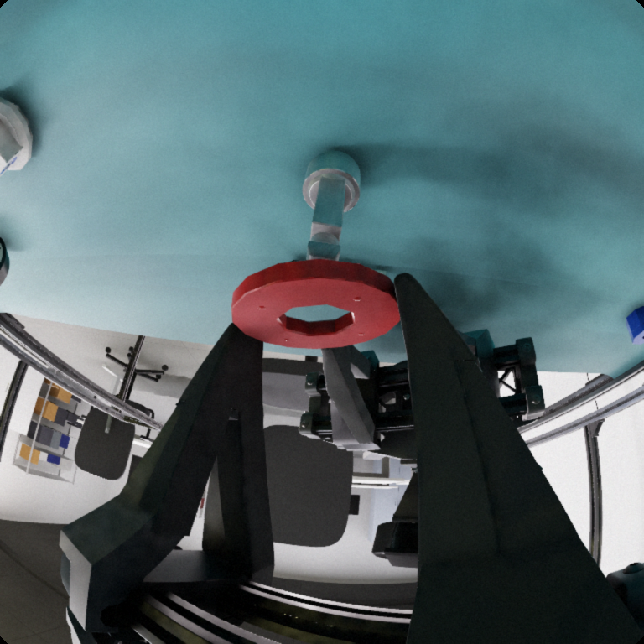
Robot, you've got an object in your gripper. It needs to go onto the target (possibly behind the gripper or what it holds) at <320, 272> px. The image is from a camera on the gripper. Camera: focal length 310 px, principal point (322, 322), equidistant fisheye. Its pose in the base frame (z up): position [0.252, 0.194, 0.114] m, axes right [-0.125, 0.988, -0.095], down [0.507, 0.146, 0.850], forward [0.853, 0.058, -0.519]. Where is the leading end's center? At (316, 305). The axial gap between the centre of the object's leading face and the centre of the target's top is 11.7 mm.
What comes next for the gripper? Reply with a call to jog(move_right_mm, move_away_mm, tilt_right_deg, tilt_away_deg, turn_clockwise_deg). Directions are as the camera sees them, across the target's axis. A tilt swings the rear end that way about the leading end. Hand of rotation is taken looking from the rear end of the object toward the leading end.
jog(-0.1, 0.4, -7, -8, 0)
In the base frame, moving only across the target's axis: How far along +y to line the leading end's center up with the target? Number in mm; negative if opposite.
-0.1
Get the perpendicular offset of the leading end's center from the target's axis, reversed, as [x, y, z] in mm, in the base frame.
[0.4, -0.1, 0.0]
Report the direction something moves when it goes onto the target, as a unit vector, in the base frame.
[0.00, 0.00, -1.00]
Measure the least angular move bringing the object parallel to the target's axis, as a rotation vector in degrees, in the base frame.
[8, -7, 0]
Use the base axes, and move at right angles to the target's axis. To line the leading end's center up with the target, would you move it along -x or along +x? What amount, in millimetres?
0.4 mm +x
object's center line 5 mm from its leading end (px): (316, 323)
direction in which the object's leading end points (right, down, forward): [-0.02, -0.92, 0.39]
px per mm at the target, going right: 3.5
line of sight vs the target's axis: 50 deg
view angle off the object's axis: 64 deg
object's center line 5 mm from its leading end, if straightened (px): (314, 321)
